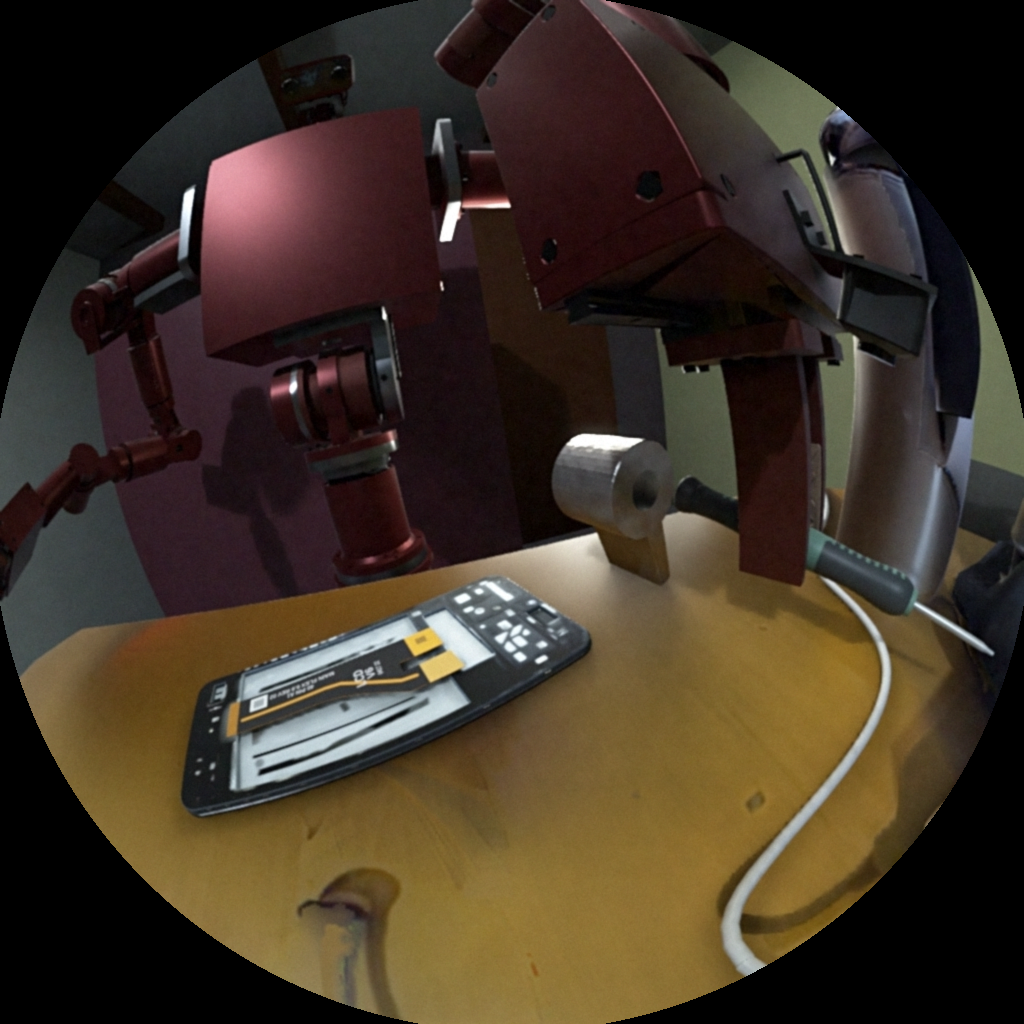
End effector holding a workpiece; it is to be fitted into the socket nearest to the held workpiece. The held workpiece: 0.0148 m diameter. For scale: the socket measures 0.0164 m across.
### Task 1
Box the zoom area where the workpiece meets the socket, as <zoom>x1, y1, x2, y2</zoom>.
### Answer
<zoom>620, 410, 790, 580</zoom>
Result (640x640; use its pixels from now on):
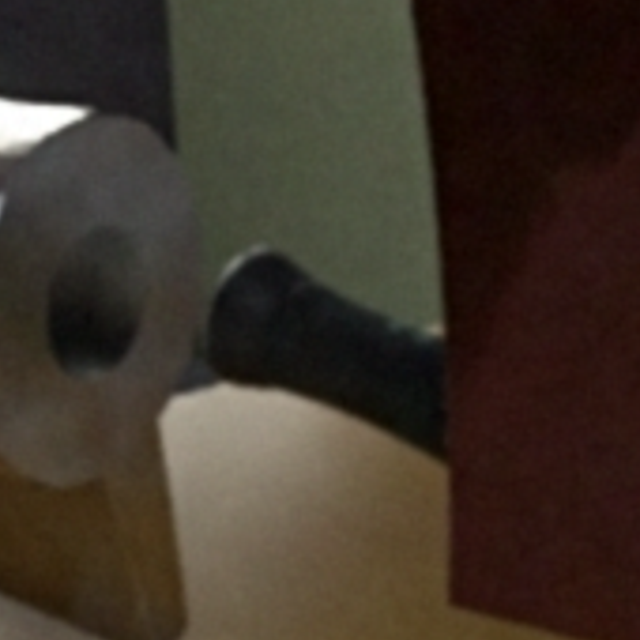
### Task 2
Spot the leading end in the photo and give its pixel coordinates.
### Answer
(230, 308)
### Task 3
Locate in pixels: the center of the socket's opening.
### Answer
(98, 304)
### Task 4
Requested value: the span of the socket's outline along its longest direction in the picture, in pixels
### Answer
159
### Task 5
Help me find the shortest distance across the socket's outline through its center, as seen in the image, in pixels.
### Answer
96
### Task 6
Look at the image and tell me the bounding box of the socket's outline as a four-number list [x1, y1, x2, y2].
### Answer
[46, 225, 145, 381]
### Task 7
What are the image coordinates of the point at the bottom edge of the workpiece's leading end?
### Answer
(209, 368)
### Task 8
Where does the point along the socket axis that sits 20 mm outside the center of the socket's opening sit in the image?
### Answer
(257, 341)
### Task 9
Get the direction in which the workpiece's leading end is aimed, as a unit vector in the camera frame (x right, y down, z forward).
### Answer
[-0.51, -0.36, 0.78]
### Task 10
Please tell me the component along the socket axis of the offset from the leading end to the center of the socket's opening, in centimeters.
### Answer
0.94
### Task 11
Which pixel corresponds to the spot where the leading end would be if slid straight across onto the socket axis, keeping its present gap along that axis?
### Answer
(169, 320)
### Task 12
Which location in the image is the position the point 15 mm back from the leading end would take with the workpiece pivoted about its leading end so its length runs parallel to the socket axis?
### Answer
(351, 335)
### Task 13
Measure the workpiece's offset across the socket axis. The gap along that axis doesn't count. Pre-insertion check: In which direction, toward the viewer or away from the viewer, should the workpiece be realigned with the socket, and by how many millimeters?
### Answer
Toward the viewer, 10.8 mm
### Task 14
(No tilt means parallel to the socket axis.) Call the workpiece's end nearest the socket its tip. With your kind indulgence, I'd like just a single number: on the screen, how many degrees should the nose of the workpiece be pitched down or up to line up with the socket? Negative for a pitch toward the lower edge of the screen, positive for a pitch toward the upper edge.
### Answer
-8°
